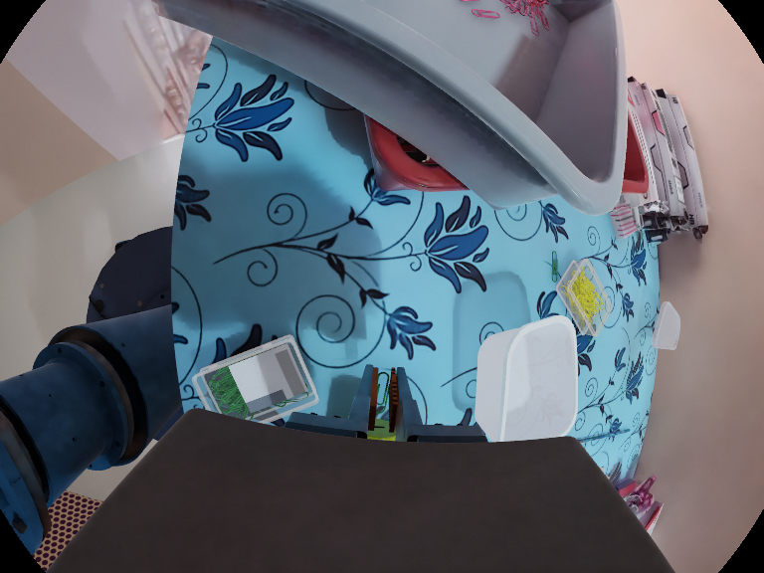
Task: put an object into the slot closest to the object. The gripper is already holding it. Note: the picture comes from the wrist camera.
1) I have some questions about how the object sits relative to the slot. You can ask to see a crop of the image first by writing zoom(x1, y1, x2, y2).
zoom(310, 350, 410, 450)
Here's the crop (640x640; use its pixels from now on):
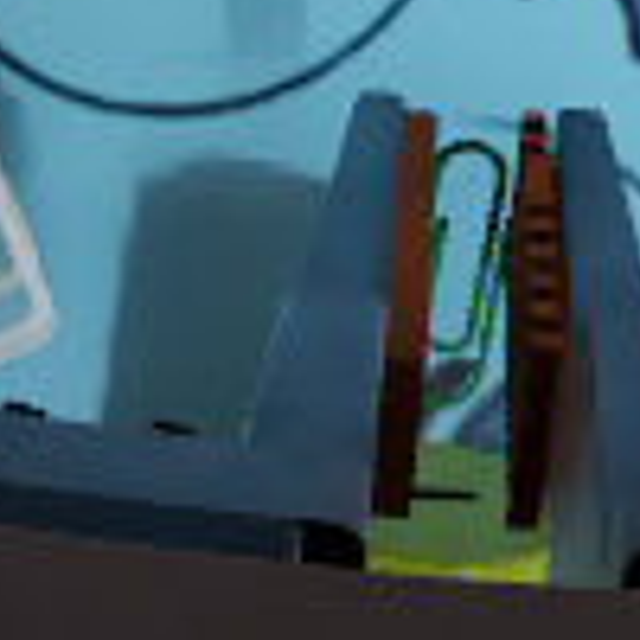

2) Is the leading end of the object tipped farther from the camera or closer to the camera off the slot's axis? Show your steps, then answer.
If it were straight, the object would be seen about 70° from end-on
It's seen about 51° from end-on
Its back end leans 70 - 51 = 19° closer to the camera, so its leading end points farther from the camera
Final answer: farther

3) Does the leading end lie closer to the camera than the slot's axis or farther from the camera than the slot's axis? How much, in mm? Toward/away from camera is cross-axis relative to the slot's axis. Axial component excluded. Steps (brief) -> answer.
Leading end at [431, 407], slot at [425, 494]
Gap along the axis ≈ 10.1 mm
Pushed straight in, it lands at [413, 505]
Its miss has a component of 12.7 px closer to the camera
Scale that way ≈ 4.11 px/mm
Offset = 12.7 / 4.11 = 3.1 mm
Final answer: closer, 3.1 mm
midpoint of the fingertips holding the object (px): [472, 184]
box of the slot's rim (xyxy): [377, 488, 472, 500]
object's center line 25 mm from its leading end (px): [475, 184]
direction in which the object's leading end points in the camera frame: [-0.16, 0.95, 0.26]
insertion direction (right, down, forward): [-0.16, 0.98, -0.06]
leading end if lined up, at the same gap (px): [442, 398]
